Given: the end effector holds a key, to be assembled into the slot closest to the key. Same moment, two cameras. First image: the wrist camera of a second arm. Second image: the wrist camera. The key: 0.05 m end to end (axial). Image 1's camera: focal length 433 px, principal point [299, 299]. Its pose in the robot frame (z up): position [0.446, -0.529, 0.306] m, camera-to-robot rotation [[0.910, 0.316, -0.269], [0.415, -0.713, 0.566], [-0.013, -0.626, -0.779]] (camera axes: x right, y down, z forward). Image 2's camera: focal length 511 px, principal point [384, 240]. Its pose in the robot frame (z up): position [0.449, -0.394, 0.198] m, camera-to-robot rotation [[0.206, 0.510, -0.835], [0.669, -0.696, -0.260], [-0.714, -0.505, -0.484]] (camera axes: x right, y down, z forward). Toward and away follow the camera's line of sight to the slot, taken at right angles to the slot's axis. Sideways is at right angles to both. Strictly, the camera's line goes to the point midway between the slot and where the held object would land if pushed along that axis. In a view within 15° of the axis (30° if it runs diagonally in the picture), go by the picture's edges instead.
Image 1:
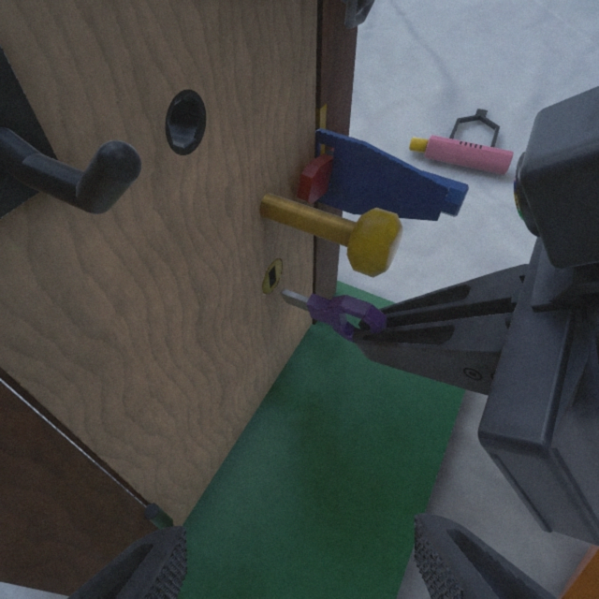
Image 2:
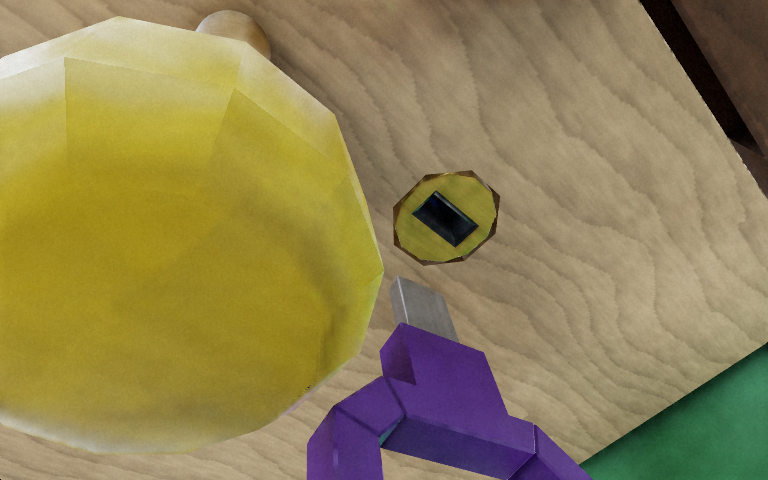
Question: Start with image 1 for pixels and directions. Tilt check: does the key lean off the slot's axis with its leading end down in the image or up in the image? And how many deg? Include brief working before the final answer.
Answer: Leading end at [282, 294]
30 mm back along its center line: [341, 316]
If it were straight, that would be at [340, 319]
The difference has a component of 3.0 px up in the image
At about 2.27 px/mm, that's 3.0 / 2.27 = 1.3 mm
Its rear end leans asin(1.3 / 30) = 2° that way, so its leading end points down in the image
Final answer: 2 deg down
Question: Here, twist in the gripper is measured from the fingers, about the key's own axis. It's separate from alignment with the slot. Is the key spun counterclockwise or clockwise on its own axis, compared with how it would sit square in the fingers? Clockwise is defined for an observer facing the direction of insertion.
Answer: Counterclockwise
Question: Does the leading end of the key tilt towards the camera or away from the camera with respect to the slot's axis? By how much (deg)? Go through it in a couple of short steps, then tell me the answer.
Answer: If it were straight, the key would be seen about 70° from end-on
It's seen about 67° from end-on
Its rear end leans 70 - 67 = 3° towards the camera, so its leading end points away from the camera
Final answer: 3 deg away
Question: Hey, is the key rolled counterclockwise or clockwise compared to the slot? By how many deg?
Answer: 15 deg counterclockwise
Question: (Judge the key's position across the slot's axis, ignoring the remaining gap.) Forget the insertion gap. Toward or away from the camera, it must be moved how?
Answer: Away from the camera
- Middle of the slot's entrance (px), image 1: [272, 277]
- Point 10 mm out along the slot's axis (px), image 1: [290, 284]
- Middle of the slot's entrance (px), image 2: [445, 220]
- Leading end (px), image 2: [414, 285]
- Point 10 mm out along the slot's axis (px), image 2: [462, 253]
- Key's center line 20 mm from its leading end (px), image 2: [439, 377]
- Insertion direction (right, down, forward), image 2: [-0.17, -0.57, 0.81]
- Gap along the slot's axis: 10.7 mm
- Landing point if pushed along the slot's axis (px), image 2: [401, 247]
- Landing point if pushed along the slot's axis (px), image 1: [262, 286]
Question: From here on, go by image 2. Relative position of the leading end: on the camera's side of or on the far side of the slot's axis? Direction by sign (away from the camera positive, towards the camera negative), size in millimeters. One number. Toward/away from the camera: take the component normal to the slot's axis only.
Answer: 1.7
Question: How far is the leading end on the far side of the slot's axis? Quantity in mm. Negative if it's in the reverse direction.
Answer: 1.7
